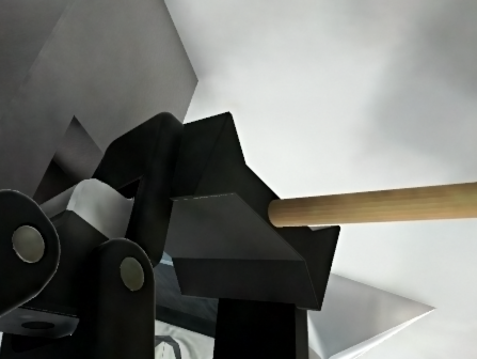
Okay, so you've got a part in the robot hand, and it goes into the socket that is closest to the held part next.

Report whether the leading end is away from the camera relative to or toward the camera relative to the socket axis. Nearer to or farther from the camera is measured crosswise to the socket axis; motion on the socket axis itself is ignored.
away
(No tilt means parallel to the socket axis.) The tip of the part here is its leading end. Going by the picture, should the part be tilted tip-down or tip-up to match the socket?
tip-up
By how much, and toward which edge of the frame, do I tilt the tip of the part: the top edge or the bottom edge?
9.6° toward the top edge
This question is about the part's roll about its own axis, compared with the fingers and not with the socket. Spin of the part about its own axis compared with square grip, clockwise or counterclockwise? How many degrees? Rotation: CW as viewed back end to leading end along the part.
clockwise, 0.5°
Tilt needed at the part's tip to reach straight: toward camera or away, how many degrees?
Toward, 26.1°
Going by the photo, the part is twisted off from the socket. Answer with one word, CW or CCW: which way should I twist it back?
CCW
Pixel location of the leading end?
(146, 221)
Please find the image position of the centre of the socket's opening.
(93, 201)
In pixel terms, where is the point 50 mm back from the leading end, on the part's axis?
(302, 211)
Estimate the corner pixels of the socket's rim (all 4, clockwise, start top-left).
(74, 115), (138, 200), (109, 275), (29, 203)
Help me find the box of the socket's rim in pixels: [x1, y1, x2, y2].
[29, 115, 138, 275]
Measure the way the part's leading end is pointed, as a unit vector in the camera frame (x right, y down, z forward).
[-0.60, 0.21, 0.77]
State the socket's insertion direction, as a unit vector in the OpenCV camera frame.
[-0.87, -0.07, 0.49]
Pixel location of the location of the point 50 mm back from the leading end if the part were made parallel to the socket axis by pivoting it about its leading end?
(341, 262)
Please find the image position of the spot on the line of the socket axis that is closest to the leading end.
(138, 210)
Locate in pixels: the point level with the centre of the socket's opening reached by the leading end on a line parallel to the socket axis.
(102, 212)
